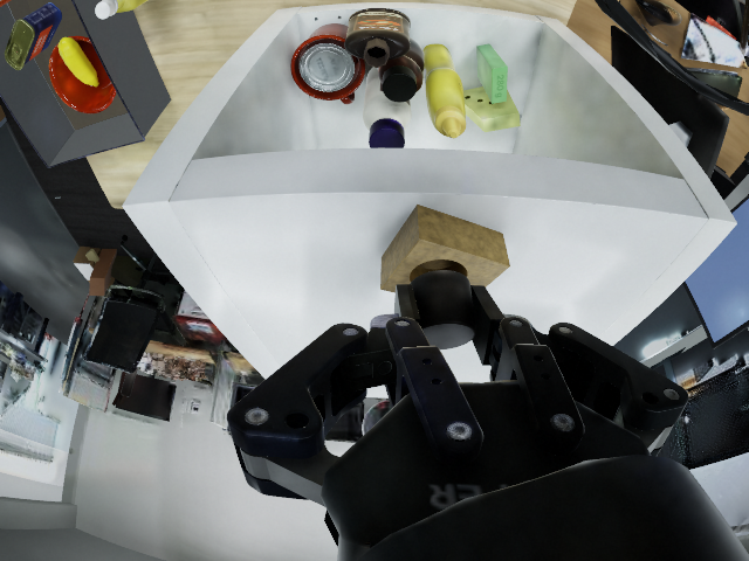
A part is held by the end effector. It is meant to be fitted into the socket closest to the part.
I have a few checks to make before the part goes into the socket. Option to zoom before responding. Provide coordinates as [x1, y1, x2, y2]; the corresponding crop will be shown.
[350, 180, 520, 350]
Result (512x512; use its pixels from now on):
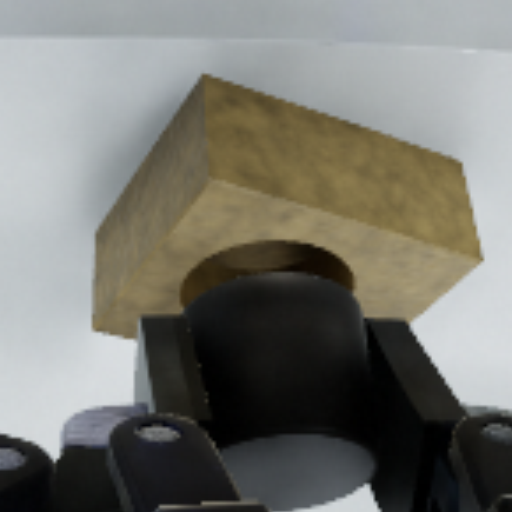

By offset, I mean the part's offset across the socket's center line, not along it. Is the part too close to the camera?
Yes.

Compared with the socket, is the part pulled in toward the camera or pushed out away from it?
Pulled in

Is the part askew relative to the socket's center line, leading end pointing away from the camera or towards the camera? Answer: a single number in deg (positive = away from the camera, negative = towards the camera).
0.7

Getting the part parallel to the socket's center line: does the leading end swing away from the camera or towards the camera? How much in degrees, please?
Towards, 0.7°
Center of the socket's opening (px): (267, 293)
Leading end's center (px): (268, 325)
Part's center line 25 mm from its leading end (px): (281, 468)
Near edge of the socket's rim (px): (263, 240)
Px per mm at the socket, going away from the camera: 3.1
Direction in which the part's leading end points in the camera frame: [0.02, -0.83, 0.56]
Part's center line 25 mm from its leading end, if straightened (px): (278, 469)
